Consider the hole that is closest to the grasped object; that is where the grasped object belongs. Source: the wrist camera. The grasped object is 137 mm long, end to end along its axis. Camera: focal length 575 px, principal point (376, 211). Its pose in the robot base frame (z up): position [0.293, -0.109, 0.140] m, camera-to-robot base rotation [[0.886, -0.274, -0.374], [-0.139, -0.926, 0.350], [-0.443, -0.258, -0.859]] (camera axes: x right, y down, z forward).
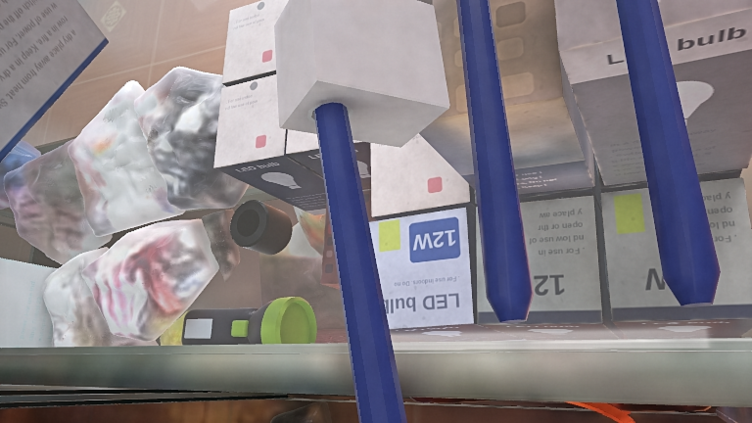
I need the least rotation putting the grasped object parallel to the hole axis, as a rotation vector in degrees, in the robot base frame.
[-2, 0, -4]
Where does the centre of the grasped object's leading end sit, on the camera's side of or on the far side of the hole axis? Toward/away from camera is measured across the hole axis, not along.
Camera's side
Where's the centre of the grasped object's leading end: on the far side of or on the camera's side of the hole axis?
Camera's side
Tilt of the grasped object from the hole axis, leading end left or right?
Left
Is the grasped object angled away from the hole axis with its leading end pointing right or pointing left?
Left
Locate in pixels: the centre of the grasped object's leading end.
(330, 111)
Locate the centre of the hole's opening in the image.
(330, 114)
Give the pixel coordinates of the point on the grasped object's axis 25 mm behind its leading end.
(346, 208)
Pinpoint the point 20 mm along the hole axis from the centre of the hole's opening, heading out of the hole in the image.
(336, 188)
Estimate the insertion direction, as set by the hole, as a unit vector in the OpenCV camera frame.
[-0.10, -0.94, 0.33]
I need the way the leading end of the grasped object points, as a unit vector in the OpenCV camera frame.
[-0.17, -0.93, 0.33]
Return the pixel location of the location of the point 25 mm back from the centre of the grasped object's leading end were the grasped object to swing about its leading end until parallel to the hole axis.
(338, 209)
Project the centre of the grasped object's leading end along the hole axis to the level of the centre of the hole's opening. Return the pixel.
(329, 103)
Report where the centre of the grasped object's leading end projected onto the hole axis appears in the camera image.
(331, 122)
